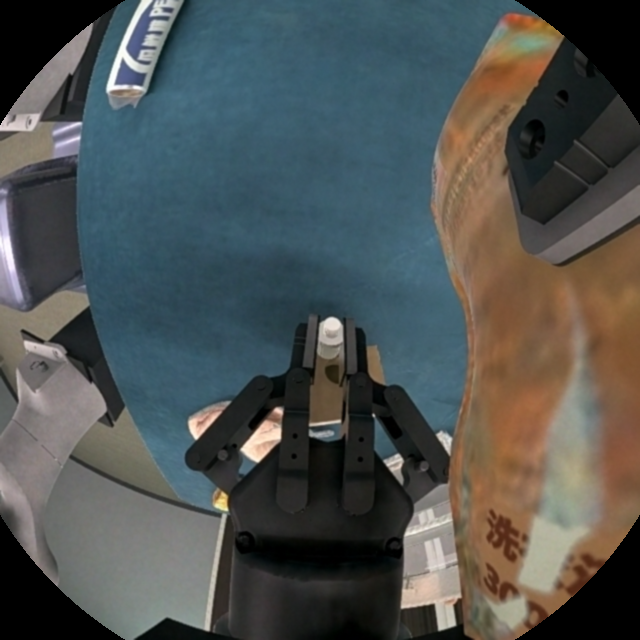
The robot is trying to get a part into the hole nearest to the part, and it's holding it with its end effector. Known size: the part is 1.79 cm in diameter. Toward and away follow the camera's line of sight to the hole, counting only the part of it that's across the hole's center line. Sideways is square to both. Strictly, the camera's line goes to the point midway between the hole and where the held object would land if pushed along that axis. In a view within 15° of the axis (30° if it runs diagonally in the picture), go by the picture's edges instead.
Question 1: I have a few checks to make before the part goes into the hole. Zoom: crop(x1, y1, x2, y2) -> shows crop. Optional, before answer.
crop(280, 300, 380, 400)
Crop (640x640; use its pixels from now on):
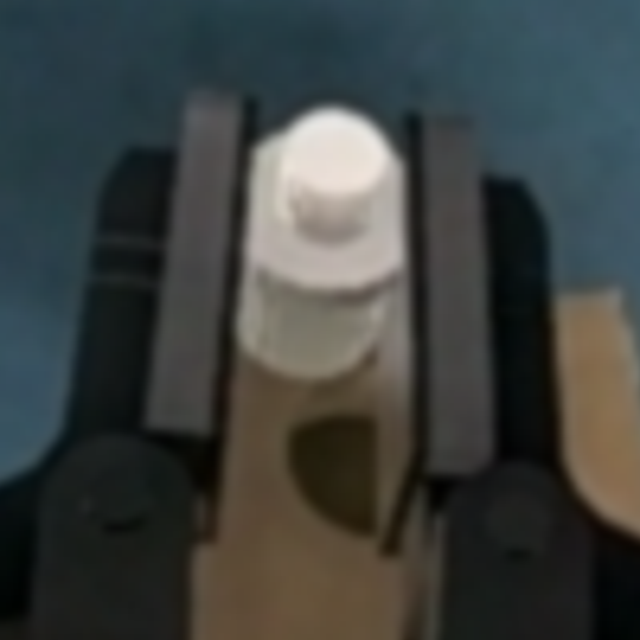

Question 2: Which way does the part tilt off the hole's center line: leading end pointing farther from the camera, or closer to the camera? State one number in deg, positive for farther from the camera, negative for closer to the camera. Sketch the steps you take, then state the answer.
Leading end at (306, 317)
20 mm back along its center line: (326, 204)
If it were straight, that would be at (340, 237)
The difference has a component of 23.9 px farther from the camera
At about 9.99 px/mm, that's 23.9 / 9.99 = 2.4 mm
Its back end leans asin(2.4 / 20) = 7° that way, so its leading end points closer to the camera
Answer: -7

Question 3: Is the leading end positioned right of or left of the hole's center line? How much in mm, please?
left, 13.0 mm

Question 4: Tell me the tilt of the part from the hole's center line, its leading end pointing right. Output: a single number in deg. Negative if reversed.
8
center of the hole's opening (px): (375, 451)
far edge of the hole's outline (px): (414, 377)
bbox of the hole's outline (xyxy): [285, 366, 463, 538]
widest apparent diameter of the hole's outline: 180 px
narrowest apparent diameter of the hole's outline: 169 px
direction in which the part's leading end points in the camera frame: [-0.07, 0.61, 0.79]
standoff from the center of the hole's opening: 16.8 mm
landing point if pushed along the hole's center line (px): (282, 372)
